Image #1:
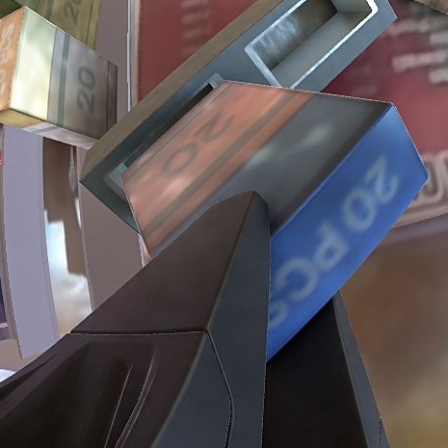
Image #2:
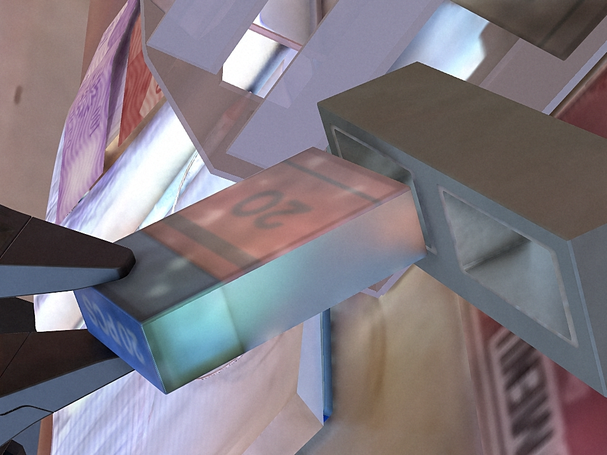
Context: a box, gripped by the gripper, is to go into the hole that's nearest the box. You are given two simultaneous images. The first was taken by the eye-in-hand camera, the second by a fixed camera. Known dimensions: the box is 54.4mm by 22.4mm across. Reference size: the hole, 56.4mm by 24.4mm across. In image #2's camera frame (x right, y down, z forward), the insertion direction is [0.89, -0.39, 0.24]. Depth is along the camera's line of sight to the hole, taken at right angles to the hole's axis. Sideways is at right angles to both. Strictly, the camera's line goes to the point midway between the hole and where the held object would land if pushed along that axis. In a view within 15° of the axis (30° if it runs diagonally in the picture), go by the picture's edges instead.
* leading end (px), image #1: (190, 148)
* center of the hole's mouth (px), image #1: (179, 149)
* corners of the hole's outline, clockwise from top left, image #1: (107, 175), (213, 79), (250, 123), (150, 214)
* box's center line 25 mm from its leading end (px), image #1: (212, 165)
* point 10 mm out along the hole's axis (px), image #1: (183, 158)
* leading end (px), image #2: (368, 198)
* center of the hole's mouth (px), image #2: (380, 186)
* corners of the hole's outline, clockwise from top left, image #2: (333, 128), (410, 171), (432, 249), (354, 198)
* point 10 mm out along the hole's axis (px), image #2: (350, 198)
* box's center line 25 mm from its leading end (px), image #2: (296, 234)
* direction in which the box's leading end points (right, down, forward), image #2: [0.83, -0.42, 0.36]
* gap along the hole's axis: 6.3 mm
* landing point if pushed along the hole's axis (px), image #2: (386, 190)
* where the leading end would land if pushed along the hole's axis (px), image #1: (188, 143)
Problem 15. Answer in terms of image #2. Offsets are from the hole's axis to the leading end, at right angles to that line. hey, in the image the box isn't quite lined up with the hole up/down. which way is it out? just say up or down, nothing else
down
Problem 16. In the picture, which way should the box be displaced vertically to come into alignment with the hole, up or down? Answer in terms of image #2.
Up
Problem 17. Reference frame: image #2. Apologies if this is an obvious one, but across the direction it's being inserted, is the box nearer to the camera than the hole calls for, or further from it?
nearer
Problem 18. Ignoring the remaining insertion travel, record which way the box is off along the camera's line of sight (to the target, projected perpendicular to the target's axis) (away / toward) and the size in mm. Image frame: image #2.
Toward, 3.8 mm
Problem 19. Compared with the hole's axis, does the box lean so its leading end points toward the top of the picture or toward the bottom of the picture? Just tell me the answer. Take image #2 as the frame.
up
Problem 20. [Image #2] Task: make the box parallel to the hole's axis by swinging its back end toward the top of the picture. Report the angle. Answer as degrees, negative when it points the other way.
3
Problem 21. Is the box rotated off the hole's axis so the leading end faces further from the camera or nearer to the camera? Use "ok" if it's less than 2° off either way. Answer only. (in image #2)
further
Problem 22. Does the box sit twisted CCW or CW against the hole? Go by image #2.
It sits twisted 2° CW.
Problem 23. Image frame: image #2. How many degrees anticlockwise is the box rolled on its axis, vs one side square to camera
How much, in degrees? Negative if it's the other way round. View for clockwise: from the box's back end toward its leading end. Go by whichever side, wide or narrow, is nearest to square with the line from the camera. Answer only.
-26
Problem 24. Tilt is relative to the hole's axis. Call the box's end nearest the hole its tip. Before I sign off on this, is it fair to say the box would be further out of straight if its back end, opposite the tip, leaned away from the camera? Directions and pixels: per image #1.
No
